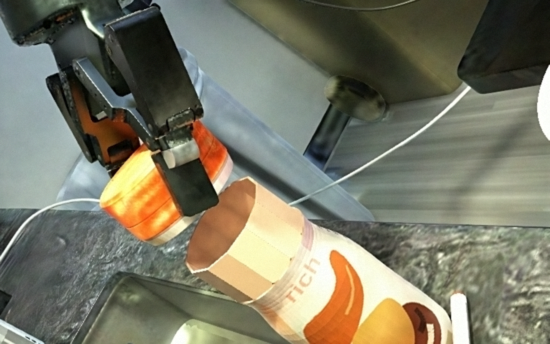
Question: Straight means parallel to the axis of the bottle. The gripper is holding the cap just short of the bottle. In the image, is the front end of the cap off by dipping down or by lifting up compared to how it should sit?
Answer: down

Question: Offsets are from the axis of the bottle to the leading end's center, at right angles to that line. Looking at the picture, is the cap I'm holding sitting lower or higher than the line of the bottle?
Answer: higher

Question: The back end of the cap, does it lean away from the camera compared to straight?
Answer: Yes

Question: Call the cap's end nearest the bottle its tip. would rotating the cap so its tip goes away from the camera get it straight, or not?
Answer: yes

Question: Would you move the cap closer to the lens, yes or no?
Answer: Yes
